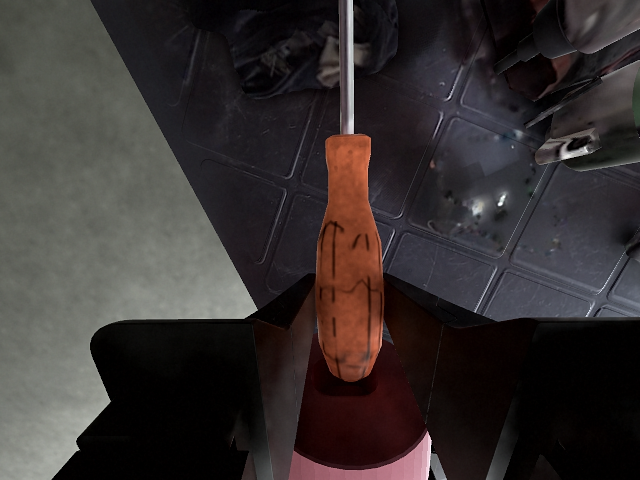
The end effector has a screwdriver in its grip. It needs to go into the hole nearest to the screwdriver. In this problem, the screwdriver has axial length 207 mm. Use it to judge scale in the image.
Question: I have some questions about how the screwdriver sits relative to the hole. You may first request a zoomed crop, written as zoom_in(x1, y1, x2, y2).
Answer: zoom_in(180, 160, 480, 460)
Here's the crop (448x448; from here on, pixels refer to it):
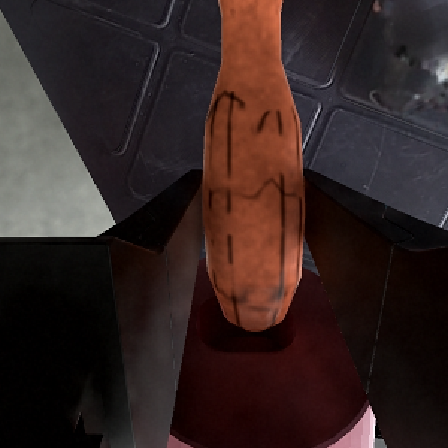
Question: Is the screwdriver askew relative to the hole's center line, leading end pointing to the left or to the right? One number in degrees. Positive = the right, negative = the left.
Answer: 0
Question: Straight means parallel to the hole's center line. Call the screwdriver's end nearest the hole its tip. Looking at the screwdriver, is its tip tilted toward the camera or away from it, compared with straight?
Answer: toward
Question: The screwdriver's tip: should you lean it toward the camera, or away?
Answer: away
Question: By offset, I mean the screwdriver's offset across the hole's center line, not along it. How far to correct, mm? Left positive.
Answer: 2.8 mm
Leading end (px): [253, 319]
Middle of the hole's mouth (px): [245, 320]
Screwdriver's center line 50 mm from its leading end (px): [252, 169]
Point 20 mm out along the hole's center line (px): [244, 264]
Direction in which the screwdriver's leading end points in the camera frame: [0.02, 0.99, 0.11]
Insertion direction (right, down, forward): [0.03, 0.99, 0.16]
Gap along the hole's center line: 1.0 mm
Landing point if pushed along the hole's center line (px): [253, 322]
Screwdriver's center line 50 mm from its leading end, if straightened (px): [252, 171]
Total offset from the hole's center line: 2.8 mm
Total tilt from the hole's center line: 3 deg
